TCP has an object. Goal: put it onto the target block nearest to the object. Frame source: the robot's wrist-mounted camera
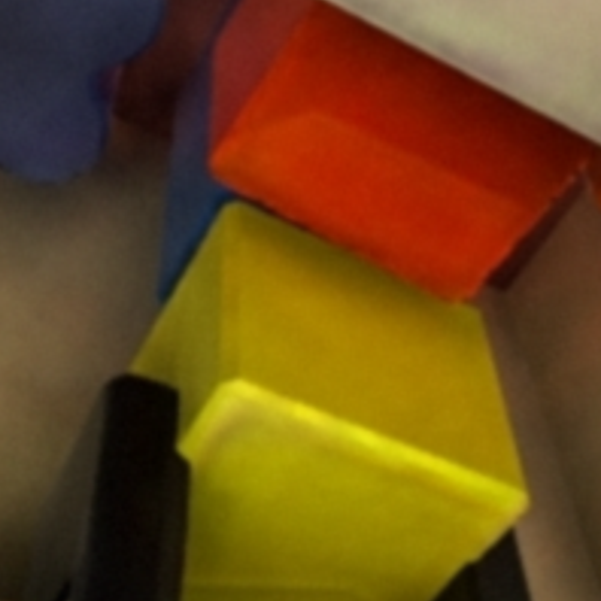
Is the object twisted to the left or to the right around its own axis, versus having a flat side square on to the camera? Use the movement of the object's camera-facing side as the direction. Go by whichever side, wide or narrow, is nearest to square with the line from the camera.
Right
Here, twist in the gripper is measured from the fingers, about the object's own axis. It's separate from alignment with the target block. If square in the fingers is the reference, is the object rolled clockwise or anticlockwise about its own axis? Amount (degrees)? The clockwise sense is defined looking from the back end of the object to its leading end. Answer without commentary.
0 degrees
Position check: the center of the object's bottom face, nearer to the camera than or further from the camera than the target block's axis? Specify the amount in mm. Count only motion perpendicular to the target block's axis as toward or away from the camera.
Nearer, 2.4 mm
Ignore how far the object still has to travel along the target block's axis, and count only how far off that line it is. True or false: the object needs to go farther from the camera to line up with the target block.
True
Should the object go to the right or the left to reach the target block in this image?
The right
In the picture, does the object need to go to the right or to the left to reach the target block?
It needs to go to the right.
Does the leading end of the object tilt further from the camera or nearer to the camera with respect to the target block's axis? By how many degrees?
Nearer, 2 degrees
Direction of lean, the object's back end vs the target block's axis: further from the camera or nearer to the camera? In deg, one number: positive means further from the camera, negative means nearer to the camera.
2
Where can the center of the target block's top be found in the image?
[311, 265]
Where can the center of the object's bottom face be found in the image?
[292, 356]
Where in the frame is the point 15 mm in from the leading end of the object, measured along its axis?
[297, 454]
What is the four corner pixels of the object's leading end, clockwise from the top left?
[229, 192], [489, 310], [343, 488], [107, 400]
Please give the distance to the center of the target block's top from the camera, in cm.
14.1 cm
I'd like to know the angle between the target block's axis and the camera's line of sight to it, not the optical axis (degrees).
33 degrees
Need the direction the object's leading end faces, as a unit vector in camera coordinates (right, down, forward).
[-0.02, -0.66, 0.75]
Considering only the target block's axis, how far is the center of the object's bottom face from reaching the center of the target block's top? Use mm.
21.4 mm
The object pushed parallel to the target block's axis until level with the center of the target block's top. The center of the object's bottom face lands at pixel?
[286, 250]
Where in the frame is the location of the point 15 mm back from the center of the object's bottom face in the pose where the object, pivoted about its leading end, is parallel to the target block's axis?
[298, 450]
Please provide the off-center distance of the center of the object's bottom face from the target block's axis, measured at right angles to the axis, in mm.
3.8 mm
